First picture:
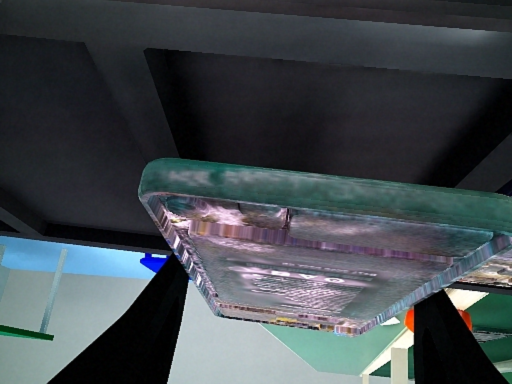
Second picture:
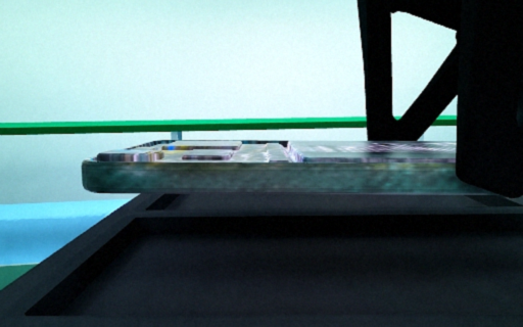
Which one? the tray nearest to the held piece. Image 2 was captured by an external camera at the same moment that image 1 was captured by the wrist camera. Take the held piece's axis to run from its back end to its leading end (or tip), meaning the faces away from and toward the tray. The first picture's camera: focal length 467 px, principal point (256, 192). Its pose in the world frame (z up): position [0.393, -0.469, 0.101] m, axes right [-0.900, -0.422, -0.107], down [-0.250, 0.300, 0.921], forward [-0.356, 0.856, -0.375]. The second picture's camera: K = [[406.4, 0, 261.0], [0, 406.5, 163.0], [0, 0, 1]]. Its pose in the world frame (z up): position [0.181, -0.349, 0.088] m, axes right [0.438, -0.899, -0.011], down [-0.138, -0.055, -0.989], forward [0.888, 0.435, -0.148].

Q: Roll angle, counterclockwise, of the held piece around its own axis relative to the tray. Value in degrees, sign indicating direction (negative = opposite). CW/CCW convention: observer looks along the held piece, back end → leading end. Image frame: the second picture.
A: 1.0
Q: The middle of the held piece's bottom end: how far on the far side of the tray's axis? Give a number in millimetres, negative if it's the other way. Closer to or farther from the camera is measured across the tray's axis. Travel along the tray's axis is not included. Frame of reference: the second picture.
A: 1.7
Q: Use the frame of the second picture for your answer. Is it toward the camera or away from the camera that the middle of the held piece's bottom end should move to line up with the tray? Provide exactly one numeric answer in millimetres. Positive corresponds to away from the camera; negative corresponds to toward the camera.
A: -1.7
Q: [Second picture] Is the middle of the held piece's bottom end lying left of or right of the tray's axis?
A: right
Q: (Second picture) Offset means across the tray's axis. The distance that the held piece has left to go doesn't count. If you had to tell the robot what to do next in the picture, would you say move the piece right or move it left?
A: I'd say move it left.
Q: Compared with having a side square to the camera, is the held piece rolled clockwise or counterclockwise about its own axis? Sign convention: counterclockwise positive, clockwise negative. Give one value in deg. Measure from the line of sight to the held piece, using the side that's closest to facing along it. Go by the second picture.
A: 16.8
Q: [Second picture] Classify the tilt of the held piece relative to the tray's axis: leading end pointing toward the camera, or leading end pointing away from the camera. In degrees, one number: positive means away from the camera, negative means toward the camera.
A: -1.4
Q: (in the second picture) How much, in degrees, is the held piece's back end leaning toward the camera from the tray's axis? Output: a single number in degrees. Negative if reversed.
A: -1.4
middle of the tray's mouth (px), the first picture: (304, 209)
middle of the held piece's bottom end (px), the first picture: (300, 274)
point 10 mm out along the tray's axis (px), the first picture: (302, 234)
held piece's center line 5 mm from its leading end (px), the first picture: (299, 288)
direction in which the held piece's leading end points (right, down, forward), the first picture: [0.13, -0.91, 0.39]
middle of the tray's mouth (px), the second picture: (362, 251)
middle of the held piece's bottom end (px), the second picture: (381, 171)
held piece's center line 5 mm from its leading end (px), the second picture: (382, 156)
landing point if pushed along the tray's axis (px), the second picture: (379, 251)
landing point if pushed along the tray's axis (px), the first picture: (305, 203)
